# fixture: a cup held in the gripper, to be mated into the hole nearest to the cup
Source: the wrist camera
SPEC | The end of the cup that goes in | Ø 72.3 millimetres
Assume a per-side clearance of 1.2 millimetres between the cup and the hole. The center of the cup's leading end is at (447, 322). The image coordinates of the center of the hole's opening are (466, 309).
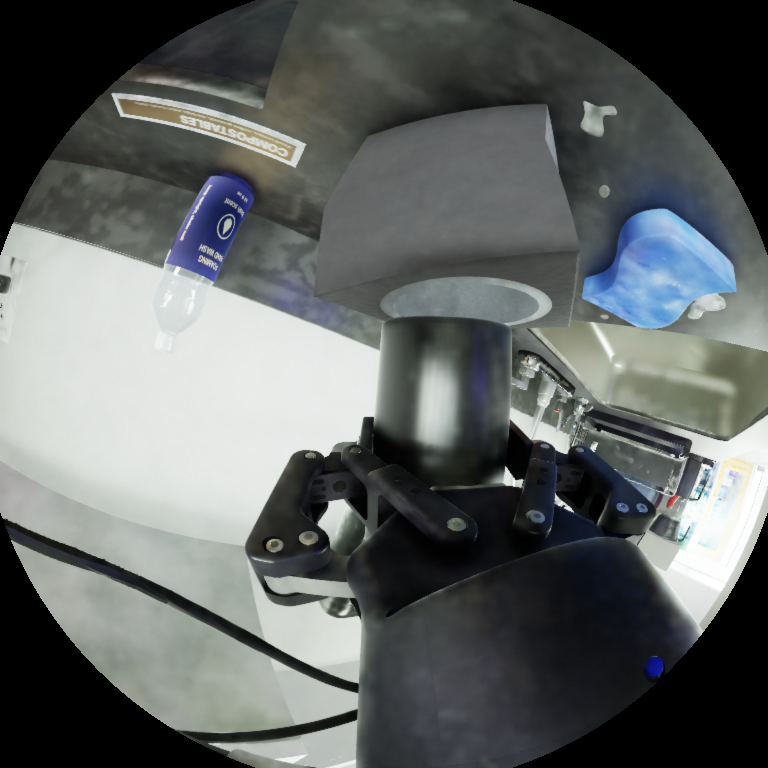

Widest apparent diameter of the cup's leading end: 127 px
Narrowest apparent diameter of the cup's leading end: 12 px
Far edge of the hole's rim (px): (464, 325)
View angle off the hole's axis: 74 degrees
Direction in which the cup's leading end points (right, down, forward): [0.03, -0.99, -0.14]
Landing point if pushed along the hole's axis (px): (446, 313)
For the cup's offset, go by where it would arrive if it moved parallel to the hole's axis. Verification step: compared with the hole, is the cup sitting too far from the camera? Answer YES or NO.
YES
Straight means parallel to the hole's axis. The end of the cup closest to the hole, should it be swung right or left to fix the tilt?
It should be swung left.
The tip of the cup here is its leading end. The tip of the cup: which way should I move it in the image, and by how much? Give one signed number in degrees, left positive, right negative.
2°
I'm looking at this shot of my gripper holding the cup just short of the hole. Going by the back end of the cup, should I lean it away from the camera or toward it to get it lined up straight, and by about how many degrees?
Toward the camera, 8°
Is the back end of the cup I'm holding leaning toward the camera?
No.
